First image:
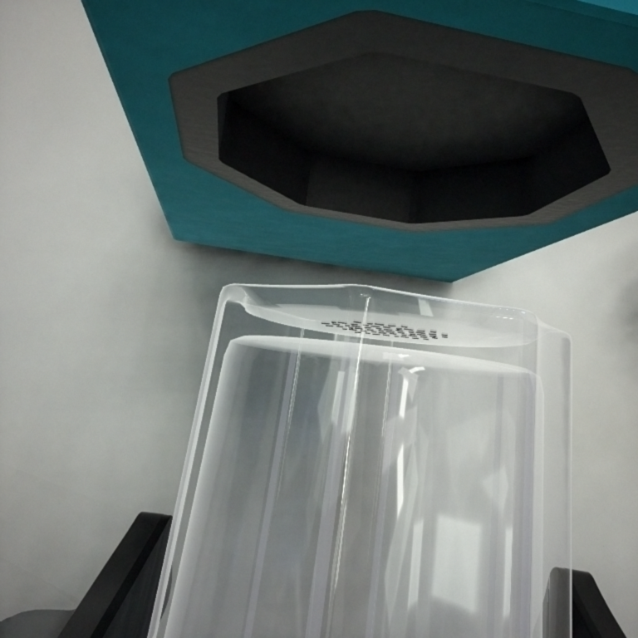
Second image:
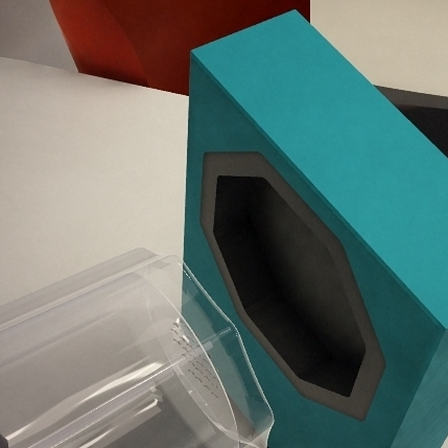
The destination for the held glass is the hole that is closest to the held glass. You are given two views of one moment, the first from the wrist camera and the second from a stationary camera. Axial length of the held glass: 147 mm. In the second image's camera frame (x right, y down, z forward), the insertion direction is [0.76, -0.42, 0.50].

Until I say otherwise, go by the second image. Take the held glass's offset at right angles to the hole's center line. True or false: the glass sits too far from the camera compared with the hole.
True

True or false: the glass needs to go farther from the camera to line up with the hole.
False

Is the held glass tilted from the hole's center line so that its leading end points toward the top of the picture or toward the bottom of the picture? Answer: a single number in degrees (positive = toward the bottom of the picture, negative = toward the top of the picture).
0

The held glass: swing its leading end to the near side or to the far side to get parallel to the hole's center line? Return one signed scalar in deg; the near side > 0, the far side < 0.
0

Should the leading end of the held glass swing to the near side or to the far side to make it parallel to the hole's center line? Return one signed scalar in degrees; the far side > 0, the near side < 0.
0

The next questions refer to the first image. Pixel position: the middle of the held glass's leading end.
[385, 315]

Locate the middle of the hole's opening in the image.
[399, 166]

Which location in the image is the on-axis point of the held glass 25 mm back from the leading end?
[371, 441]

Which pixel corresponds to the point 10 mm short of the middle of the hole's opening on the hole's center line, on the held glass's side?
[393, 215]

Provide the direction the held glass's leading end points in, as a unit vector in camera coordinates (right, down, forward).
[0.12, -0.99, 0.10]

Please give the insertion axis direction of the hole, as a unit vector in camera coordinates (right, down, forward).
[0.12, -0.99, 0.11]

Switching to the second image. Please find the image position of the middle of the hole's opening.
[282, 285]

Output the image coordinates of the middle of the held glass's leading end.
[204, 351]

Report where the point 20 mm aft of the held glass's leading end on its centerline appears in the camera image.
[141, 388]

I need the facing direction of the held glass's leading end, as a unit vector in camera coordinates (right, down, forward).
[0.76, -0.42, 0.50]

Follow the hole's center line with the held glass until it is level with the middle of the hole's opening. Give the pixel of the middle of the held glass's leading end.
[284, 303]

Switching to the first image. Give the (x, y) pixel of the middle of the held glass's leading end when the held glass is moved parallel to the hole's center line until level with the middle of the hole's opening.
[400, 179]
